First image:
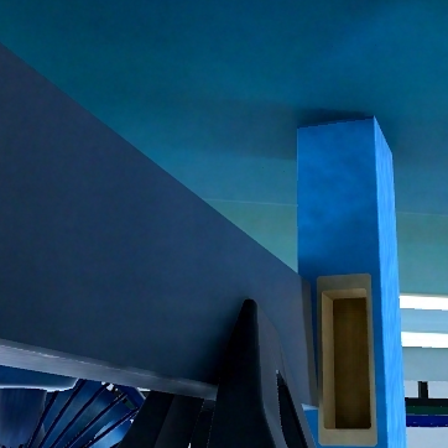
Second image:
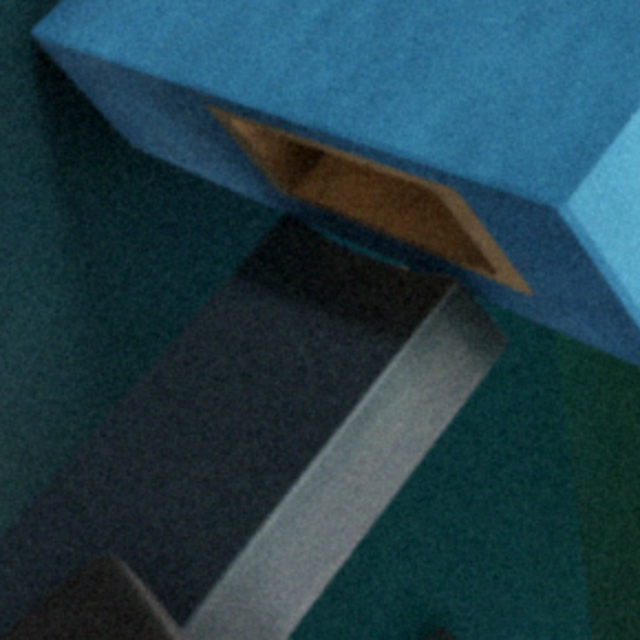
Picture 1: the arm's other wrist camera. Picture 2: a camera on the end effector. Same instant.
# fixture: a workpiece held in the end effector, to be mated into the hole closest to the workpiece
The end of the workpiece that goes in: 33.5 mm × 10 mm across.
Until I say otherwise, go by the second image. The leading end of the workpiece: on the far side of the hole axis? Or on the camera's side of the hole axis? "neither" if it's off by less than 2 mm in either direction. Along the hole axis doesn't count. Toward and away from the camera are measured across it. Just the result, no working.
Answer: Far side
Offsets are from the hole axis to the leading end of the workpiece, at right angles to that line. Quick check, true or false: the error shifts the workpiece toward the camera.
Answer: False
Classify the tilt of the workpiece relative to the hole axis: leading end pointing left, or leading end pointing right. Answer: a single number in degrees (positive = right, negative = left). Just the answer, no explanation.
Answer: 0
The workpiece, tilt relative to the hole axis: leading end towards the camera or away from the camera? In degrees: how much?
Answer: 1° towards
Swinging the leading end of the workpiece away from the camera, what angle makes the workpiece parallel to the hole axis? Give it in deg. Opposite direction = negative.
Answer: 1
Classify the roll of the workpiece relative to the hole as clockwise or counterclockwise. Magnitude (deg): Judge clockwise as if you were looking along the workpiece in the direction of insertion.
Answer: 4° counterclockwise
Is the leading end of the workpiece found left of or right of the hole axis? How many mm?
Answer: 8.2 mm right
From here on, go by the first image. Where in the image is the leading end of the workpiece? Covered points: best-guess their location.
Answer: (297, 345)
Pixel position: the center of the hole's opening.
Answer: (345, 357)
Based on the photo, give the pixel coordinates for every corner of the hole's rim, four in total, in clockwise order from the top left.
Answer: (321, 290), (366, 288), (371, 429), (323, 428)
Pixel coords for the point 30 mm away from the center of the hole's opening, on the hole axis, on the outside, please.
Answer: (314, 342)
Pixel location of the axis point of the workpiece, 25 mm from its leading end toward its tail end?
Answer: (265, 331)
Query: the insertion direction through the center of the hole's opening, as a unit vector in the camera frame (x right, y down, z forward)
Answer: [0.32, 0.31, 0.90]
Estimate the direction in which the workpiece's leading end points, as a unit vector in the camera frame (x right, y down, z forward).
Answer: [0.33, 0.32, 0.89]
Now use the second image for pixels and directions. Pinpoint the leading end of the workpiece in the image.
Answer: (391, 269)
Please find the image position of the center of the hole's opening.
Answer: (352, 190)
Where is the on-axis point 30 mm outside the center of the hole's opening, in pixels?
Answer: (144, 434)
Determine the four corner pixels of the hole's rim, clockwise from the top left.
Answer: (228, 117), (434, 189), (499, 276), (290, 191)
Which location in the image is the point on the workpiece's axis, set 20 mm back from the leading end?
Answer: (266, 421)
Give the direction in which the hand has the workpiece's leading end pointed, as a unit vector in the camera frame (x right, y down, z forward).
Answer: [0.62, -0.69, 0.37]
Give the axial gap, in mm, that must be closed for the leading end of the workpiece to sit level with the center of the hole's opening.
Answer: 1.1 mm
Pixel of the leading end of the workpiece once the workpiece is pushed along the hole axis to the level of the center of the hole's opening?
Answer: (397, 261)
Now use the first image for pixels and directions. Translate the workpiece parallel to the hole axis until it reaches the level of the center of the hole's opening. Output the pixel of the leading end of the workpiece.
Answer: (298, 346)
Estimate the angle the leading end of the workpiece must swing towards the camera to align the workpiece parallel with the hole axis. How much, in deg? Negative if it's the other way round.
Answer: -1
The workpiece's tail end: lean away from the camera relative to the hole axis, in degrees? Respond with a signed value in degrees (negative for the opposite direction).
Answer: 1
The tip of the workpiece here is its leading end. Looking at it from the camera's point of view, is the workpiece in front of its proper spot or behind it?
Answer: behind
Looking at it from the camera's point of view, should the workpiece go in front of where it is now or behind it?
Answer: front
